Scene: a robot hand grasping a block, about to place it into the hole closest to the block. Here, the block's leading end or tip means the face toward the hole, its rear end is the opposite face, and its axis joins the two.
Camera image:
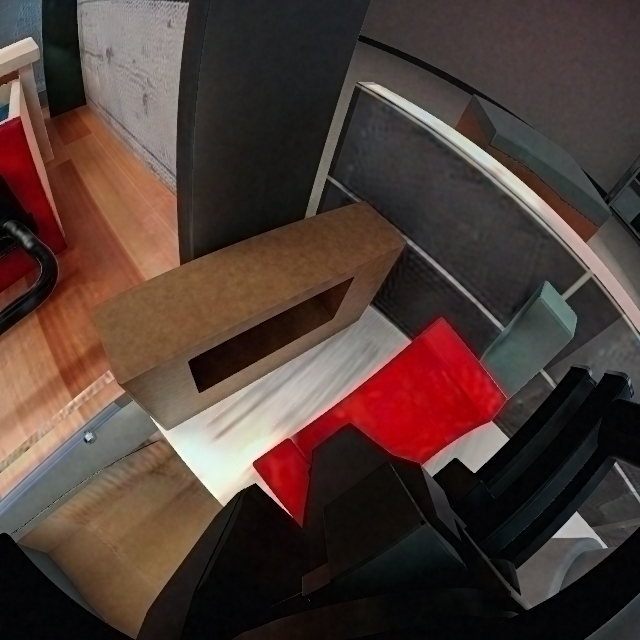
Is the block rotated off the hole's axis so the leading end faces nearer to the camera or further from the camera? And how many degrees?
nearer, 2.4 deg

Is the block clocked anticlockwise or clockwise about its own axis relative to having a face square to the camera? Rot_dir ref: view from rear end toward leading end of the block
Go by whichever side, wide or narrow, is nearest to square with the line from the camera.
clockwise

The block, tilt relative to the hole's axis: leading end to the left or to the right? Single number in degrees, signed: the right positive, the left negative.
-0.9

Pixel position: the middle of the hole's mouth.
[275, 335]

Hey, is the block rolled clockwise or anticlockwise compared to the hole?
anticlockwise

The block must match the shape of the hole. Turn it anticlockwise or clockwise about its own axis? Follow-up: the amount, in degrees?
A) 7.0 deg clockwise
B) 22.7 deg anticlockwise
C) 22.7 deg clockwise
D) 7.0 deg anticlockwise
A

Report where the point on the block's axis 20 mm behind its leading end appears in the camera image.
[393, 451]

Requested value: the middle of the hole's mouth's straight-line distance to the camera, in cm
10.9 cm

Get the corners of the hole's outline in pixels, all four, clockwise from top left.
[187, 361], [355, 275], [333, 318], [199, 393]

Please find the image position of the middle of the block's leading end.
[347, 394]

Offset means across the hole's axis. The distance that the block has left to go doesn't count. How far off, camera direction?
15.4 mm too close to the camera.

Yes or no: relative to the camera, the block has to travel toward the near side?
No

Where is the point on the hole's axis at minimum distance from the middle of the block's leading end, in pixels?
[330, 411]

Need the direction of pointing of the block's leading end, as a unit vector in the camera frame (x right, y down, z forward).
[-0.61, -0.75, 0.25]

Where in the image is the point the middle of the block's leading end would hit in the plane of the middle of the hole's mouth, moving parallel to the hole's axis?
[282, 308]
